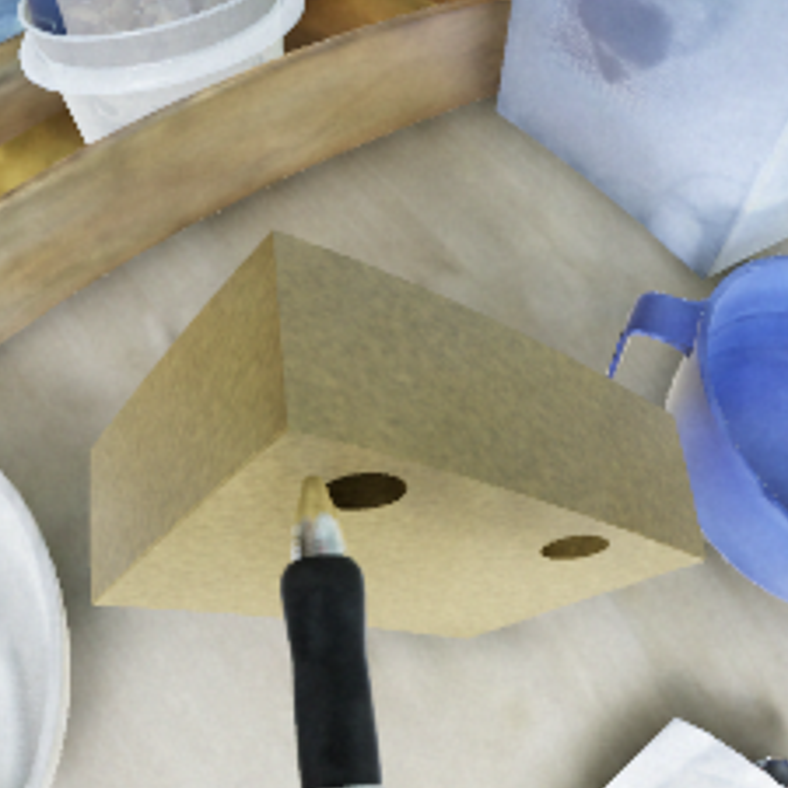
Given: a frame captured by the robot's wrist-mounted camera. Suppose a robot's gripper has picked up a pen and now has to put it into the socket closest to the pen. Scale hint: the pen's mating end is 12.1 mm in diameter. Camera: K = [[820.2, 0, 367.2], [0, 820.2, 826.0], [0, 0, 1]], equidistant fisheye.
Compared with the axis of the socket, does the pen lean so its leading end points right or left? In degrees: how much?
0°

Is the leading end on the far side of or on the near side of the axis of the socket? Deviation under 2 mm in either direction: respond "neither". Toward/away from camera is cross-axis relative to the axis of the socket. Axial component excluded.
near side

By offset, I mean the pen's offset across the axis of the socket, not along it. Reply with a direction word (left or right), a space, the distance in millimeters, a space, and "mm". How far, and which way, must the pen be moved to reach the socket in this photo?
right 7 mm
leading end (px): (312, 478)
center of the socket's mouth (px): (362, 492)
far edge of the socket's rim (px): (362, 510)
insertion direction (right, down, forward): [-0.10, -0.99, 0.03]
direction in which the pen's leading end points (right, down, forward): [-0.10, -1.00, 0.01]

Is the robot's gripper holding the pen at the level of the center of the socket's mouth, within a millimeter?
yes
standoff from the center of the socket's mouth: 0 mm
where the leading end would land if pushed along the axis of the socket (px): (312, 477)
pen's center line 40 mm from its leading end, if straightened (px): (337, 744)
